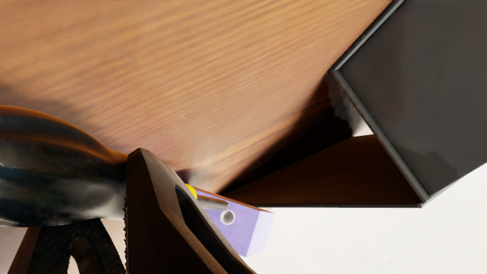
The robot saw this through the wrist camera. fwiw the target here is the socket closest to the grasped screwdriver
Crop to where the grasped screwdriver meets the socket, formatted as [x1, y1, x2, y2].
[170, 140, 270, 240]
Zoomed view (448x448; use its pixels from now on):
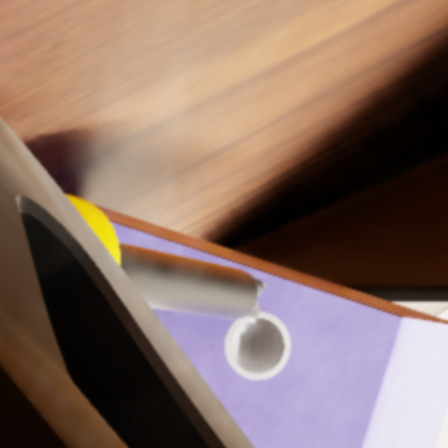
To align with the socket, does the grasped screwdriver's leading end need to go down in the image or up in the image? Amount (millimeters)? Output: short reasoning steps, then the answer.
Leading end at [253, 297], socket at [257, 345]
Gap along the axis ≈ 20.7 mm
Pushed straight in, it lands at [299, 305]
Its miss has a component of 40.4 px up in the image
Scale that way ≈ 9.41 px/mm
Offset = 40.4 / 9.41 = 4.3 mm
=> down, 4.3 mm
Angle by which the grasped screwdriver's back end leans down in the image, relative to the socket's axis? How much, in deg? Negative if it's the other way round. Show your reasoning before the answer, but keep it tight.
Leading end at [253, 297]
30 mm back along its center line: [141, 276]
If it were straight, that would be at [169, 284]
The difference has a component of 8.1 px up in the image
At about 11.86 px/mm, that's 8.1 / 11.86 = 0.7 mm
Its back end leans asin(0.7 / 30) = 1° that way, so its leading end points down in the image
=> -1
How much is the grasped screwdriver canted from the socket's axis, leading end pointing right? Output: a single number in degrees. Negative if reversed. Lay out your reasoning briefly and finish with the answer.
Leading end at [253, 297]
30 mm back along its center line: [141, 276]
If it were straight, that would be at [169, 284]
The difference has a component of 28.0 px left
At about 11.32 px/mm, that's 28.0 / 11.32 = 2.5 mm
Its back end leans asin(2.5 / 30) = 5° that way, so its leading end points right
=> 5
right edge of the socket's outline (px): [284, 345]
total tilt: 5°
